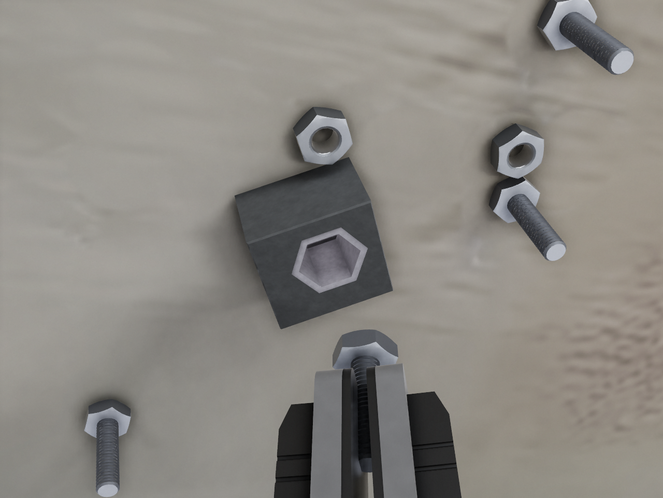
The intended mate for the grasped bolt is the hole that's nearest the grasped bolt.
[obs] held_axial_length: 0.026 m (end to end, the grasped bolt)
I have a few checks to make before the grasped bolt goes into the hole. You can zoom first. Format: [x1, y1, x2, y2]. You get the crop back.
[180, 148, 530, 498]
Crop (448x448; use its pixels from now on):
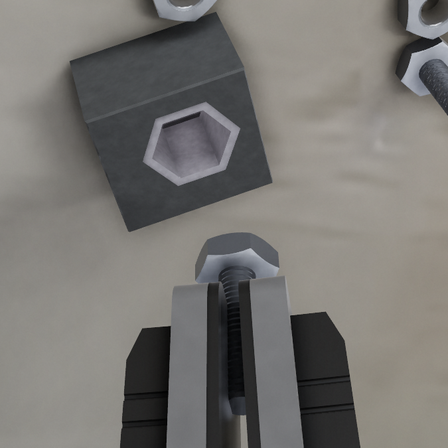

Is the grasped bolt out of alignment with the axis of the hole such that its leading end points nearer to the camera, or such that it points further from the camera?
nearer

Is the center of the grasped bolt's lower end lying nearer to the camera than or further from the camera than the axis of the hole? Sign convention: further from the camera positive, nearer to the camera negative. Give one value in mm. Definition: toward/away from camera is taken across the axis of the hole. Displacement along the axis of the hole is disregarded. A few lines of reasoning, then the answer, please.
Leading end at (236, 256), hole at (191, 145)
Gap along the axis ≈ 30.2 mm
Pushed straight in, it lands at (192, 143)
Its miss has a component of 1.1 px nearer to the camera
Scale that way ≈ 4.25 px/mm
Offset = 1.1 / 4.25 = 0.3 mm
=> -0.3

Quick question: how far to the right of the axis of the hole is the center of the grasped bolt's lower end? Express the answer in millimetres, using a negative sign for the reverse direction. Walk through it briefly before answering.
Leading end at (236, 256), hole at (191, 145)
Gap along the axis ≈ 30.2 mm
Pushed straight in, it lands at (192, 143)
Its miss has a component of 1.4 px to the right
Scale that way ≈ 5.49 px/mm
Offset = 1.4 / 5.49 = 0.3 mm
=> +0.3

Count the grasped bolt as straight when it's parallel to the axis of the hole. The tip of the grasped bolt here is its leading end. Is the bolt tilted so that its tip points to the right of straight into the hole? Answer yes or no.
yes

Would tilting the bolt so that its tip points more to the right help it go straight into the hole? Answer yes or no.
no

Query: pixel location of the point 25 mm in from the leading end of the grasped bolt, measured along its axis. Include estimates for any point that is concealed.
(242, 396)

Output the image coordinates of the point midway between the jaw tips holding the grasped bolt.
(240, 355)

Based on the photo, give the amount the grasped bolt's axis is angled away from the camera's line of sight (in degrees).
51°

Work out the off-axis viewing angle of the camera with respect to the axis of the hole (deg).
39°

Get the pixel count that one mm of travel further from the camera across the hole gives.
4.2

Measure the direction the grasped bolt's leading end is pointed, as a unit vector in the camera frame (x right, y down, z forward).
[0.00, -0.70, 0.72]
